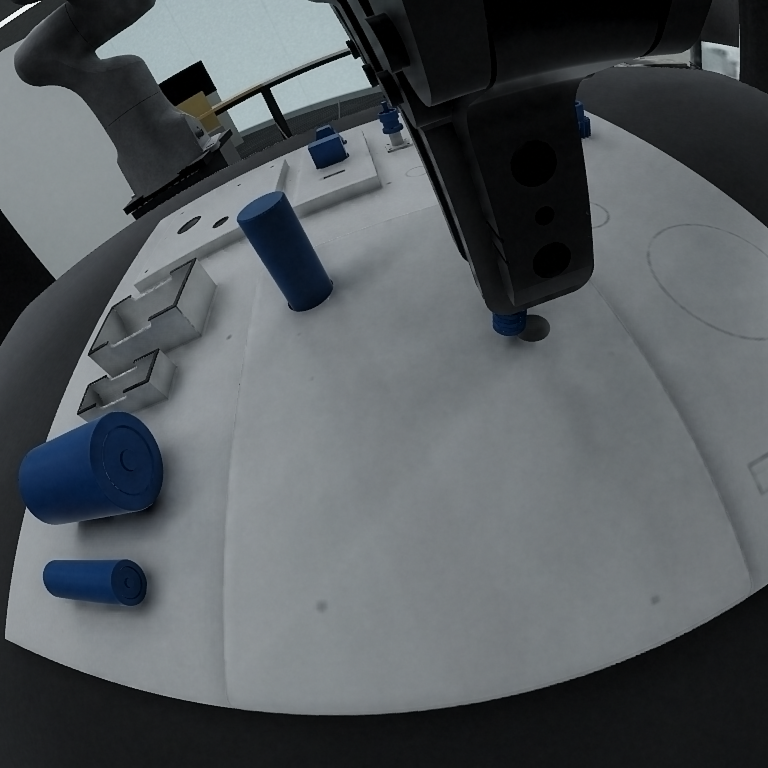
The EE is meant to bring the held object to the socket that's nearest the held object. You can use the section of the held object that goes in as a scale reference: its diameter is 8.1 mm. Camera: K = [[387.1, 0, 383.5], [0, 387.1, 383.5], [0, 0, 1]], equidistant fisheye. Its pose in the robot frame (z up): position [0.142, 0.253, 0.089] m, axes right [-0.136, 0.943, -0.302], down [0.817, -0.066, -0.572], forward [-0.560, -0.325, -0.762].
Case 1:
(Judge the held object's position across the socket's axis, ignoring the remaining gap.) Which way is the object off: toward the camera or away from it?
Toward the camera, 2 mm.
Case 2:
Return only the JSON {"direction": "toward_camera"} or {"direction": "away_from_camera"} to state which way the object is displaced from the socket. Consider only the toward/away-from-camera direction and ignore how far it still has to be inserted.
{"direction": "toward_camera"}
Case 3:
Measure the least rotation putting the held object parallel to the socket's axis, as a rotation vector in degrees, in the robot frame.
[5, 1, 0]
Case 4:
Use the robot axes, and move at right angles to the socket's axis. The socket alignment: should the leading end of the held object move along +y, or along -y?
+y
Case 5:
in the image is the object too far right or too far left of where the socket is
too far left
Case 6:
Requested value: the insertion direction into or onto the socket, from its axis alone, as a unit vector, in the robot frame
[0.00, 0.00, -1.00]
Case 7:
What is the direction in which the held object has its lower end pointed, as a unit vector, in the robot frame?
[0.02, -0.09, -1.00]
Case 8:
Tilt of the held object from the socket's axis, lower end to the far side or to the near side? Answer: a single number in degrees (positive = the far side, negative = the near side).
-2
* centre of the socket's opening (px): (531, 327)
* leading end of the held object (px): (509, 324)
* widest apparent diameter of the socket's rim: 36 px
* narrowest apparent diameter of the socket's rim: 27 px
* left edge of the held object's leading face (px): (492, 324)
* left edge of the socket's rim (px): (513, 328)
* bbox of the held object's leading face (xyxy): [492, 312, 526, 336]
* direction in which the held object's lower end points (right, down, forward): [0.22, 0.59, 0.77]
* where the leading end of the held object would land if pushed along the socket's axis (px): (510, 334)
